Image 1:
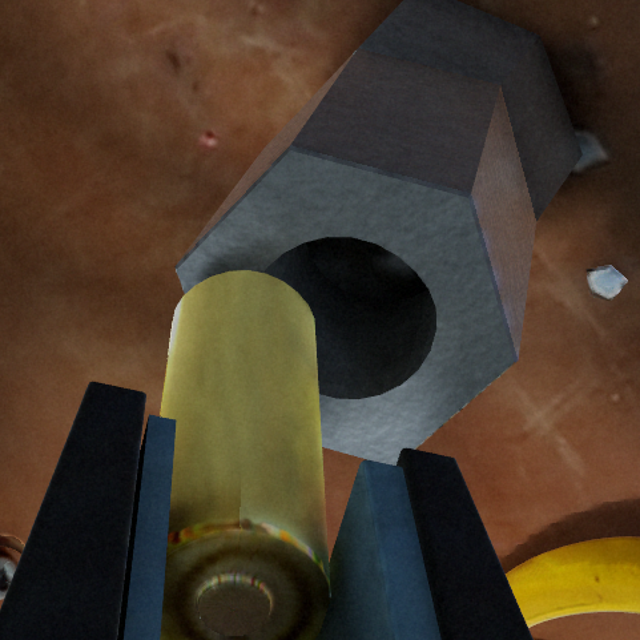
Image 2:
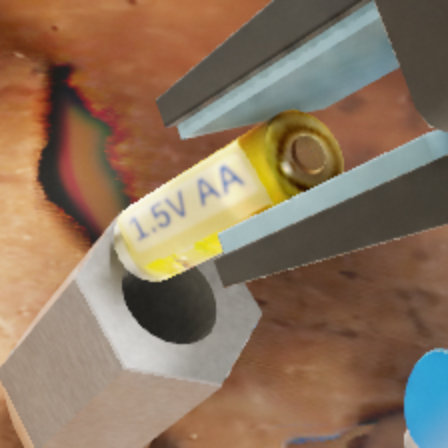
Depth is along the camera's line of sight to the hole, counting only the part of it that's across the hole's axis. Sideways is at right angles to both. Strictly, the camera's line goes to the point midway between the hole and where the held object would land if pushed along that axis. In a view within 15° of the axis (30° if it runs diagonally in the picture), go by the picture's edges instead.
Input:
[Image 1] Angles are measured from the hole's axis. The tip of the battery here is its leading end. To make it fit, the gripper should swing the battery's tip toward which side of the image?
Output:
Right

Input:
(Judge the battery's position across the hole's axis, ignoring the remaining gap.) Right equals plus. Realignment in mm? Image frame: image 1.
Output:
9 mm

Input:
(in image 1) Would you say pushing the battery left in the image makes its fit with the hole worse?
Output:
Yes
